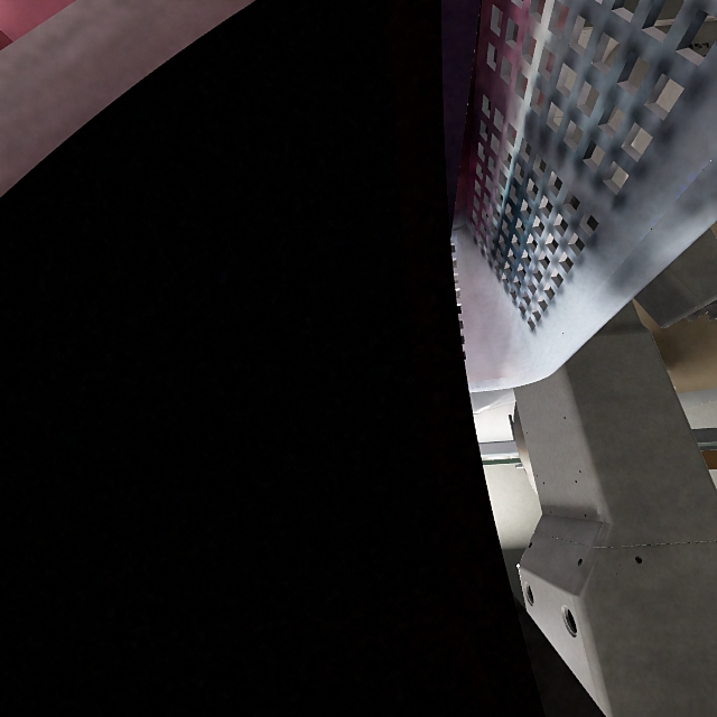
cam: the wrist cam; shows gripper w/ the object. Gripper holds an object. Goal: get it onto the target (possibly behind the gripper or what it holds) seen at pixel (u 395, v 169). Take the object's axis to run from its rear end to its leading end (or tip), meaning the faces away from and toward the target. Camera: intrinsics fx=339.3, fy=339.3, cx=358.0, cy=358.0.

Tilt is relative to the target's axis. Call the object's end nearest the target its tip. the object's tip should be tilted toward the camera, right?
yes
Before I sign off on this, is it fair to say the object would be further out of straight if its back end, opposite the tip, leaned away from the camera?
No
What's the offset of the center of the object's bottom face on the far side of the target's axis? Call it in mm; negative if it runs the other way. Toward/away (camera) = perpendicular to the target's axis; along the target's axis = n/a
19.5
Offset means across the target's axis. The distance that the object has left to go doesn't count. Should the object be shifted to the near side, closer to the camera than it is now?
Yes
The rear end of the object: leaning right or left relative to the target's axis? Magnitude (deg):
1° right
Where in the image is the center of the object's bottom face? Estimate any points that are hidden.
(341, 401)
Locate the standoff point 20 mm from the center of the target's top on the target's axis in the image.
(400, 206)
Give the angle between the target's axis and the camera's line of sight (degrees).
40
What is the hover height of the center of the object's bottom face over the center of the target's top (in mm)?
90.6
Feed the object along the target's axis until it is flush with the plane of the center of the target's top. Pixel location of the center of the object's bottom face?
(334, 212)
